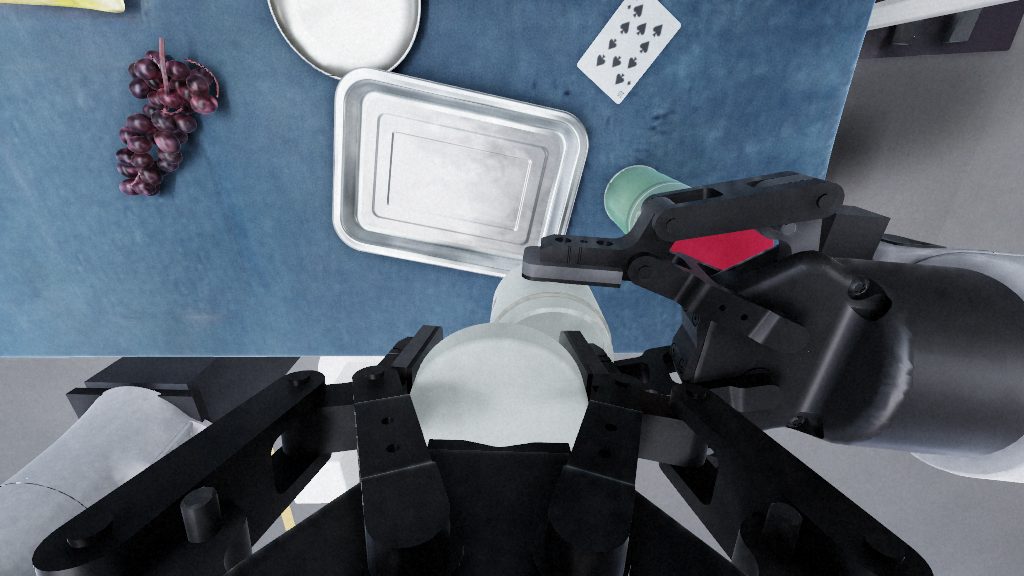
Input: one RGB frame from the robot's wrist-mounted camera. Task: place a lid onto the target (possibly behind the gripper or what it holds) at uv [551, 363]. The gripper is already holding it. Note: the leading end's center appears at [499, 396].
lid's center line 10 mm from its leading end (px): [498, 418]
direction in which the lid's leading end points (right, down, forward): [-0.01, -0.39, 0.92]
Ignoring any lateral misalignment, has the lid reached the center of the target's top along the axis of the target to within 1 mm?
no
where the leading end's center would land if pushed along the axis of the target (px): [500, 360]
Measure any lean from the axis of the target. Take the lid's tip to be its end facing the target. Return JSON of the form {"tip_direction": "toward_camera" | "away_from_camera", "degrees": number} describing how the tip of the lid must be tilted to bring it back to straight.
{"tip_direction": "toward_camera", "degrees": 2}
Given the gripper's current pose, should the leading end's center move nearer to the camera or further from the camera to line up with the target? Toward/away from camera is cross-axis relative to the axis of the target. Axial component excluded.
further
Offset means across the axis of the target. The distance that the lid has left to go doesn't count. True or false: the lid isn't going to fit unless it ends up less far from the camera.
False
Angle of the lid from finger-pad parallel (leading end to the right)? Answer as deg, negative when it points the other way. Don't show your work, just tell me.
0
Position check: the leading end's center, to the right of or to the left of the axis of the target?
left
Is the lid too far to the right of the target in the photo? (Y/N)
N
